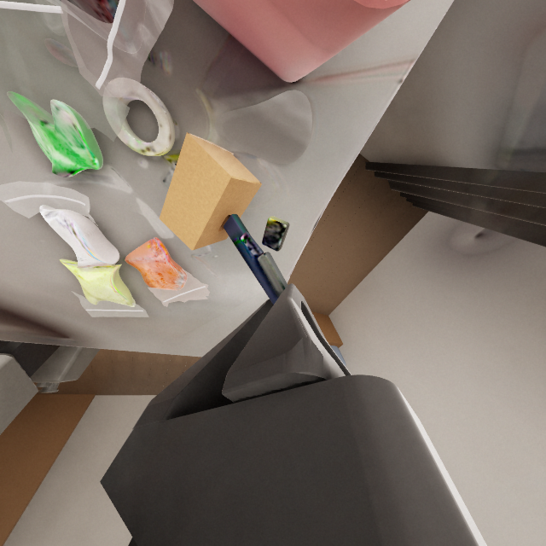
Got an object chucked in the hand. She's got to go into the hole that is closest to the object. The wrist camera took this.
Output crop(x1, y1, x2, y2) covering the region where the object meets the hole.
crop(210, 170, 310, 270)
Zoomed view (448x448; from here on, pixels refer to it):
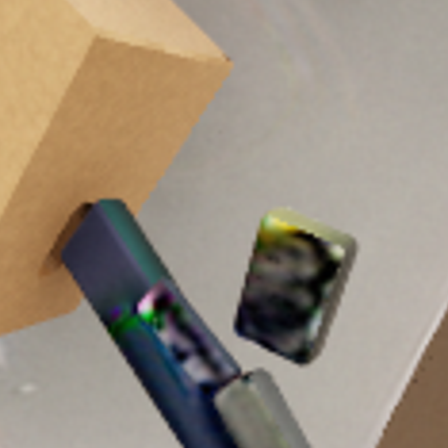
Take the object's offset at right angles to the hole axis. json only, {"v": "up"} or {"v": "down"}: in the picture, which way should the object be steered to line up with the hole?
{"v": "down"}
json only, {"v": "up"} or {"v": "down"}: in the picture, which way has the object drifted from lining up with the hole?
{"v": "up"}
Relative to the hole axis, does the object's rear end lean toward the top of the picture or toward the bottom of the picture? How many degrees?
13° down
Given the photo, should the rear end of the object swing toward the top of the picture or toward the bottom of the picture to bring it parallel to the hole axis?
Up
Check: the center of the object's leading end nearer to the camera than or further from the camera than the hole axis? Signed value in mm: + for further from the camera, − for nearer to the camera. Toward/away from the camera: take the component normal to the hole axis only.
-5.1
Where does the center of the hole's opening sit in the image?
(67, 239)
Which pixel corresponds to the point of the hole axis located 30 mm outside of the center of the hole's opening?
(202, 370)
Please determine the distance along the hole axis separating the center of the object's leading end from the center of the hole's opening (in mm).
2.5
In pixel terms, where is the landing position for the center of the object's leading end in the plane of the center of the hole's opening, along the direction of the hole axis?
(75, 211)
